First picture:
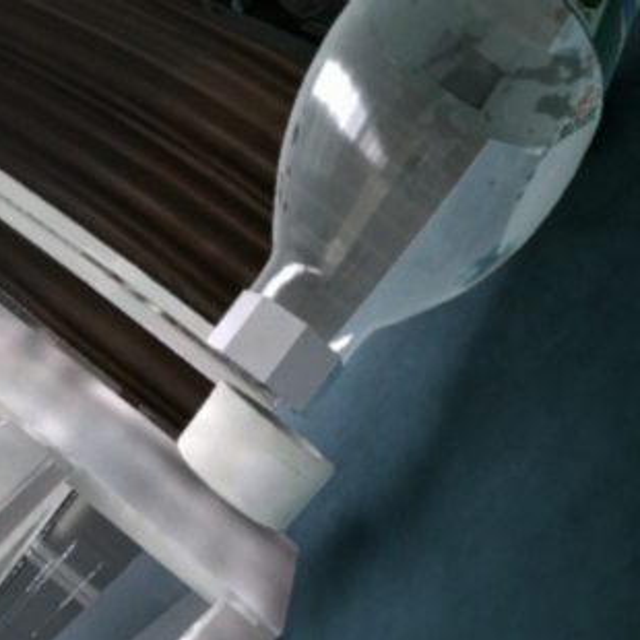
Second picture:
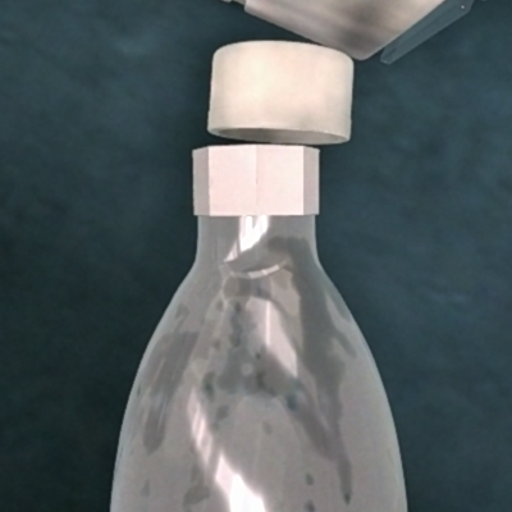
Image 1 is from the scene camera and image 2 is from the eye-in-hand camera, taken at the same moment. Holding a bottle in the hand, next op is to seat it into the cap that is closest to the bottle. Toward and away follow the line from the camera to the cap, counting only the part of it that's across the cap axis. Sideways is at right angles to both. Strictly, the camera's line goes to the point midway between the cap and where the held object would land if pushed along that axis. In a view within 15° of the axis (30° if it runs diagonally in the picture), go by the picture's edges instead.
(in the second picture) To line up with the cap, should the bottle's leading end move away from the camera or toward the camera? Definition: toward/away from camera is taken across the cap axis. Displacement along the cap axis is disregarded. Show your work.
The second picture: leading end at [255, 149], cap at [278, 136]
The first picture: leading end at [255, 381], cap at [279, 424]
Let g be the gap along the axis, d the offset away from the second picture's camera, and s the offset to the right in the second picture
s ≈ -4.8 mm
In the second picture it looks 3.0 mm out along the axis: 0.99 g + 0.1 d = 3.0
In the first picture it looks -9.3 mm across the axis (right is positive): 0.98 d - 0.19 s = -9.3
Solving: g = 4.1 mm, d = -10.4 mm
Answer: away

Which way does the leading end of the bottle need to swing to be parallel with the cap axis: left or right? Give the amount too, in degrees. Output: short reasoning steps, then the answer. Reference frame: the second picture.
Leading end at [255, 149]
50 mm back along its center line: [257, 378]
If it were straight, that would be at [241, 379]
The difference has a component of 15.5 px right
At about 4.51 px/mm, that's 15.5 / 4.51 = 3.4 mm
Its rear end leans asin(3.4 / 50) = 4° that way, so its leading end points left
Answer: right, 4°
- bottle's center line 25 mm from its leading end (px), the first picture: [326, 287]
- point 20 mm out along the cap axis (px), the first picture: [335, 350]
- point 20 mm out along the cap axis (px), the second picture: [272, 224]
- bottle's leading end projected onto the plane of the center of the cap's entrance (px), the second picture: [257, 129]
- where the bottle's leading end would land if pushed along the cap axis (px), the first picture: [243, 397]

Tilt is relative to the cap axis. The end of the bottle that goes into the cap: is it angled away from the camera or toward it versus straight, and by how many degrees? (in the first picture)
Toward the camera, 4°

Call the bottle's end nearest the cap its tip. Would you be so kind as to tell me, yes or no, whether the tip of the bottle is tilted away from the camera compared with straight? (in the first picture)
No
